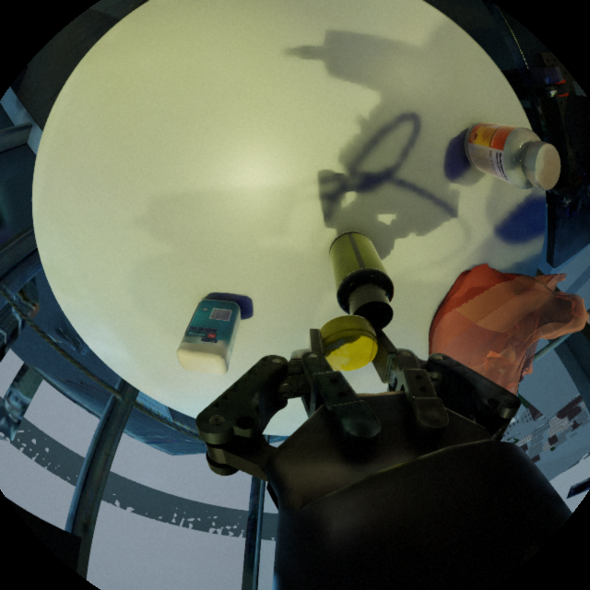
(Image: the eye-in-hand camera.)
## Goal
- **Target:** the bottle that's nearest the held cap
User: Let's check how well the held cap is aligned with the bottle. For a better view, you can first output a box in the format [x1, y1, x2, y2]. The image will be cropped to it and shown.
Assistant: [280, 270, 430, 420]
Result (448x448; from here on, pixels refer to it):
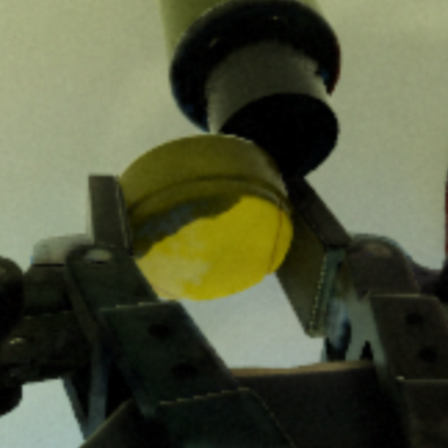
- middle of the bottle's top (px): [277, 141]
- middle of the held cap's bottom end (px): [196, 195]
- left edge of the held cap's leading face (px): [114, 214]
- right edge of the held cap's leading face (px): [280, 175]
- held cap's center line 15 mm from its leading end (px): [205, 246]
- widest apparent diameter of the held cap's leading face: 171 px
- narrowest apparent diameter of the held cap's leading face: 112 px
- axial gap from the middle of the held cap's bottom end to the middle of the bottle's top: 17 mm
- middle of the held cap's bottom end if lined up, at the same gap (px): [291, 191]
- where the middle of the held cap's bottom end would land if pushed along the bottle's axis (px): [188, 144]
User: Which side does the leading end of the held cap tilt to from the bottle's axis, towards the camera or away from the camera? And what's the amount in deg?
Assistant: towards, 1°
